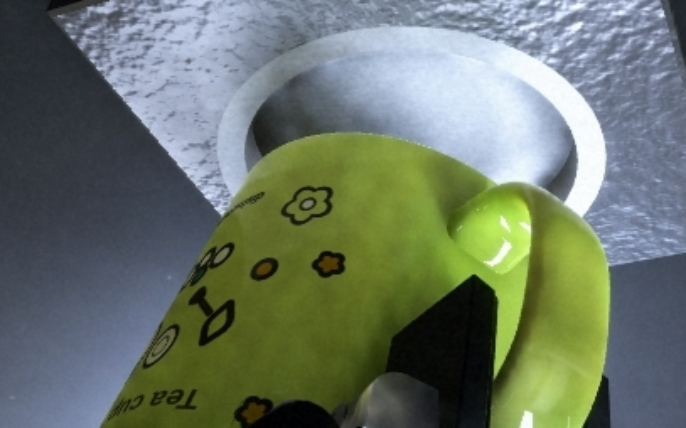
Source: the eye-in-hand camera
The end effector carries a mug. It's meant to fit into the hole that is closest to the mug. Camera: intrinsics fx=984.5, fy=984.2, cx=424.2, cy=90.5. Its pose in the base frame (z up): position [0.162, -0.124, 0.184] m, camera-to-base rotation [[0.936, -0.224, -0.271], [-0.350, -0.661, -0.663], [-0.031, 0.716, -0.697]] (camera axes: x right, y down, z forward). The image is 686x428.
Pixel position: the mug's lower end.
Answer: (394, 252)

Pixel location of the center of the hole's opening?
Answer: (410, 169)

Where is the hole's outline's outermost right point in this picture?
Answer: (575, 178)

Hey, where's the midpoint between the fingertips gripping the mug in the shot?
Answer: (499, 358)

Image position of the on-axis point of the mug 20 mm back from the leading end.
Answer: (370, 315)

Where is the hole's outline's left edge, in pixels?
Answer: (244, 160)

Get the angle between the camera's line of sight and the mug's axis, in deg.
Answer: 53 degrees

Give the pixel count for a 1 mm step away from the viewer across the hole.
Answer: 2.5

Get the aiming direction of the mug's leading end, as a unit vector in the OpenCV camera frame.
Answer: [0.26, -0.64, 0.72]

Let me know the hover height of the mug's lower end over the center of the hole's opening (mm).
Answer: 16.8 mm

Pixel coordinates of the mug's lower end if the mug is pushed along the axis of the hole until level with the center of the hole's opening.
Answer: (397, 199)

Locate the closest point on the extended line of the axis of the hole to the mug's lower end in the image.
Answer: (407, 222)

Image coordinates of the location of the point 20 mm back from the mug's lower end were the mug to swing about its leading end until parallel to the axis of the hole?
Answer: (389, 321)

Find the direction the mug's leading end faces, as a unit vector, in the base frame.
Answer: [0.20, -0.15, -0.97]

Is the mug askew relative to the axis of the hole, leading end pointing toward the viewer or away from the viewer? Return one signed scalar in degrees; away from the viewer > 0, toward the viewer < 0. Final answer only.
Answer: 4

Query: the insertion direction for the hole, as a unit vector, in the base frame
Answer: [0.00, 0.00, -1.00]

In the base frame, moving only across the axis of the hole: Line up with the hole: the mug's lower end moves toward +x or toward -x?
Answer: +x

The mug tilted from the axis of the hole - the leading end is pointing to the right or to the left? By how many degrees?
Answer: right, 14 degrees

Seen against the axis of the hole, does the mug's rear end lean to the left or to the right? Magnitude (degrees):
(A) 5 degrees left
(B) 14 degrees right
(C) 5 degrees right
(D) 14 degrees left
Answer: D

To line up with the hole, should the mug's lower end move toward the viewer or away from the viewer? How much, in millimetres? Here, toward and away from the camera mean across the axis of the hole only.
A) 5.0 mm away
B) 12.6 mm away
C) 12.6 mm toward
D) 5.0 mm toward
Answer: C

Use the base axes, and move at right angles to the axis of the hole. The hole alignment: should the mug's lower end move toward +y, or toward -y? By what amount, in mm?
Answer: +y, 10.4 mm

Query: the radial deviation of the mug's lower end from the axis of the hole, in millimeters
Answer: 13.0 mm
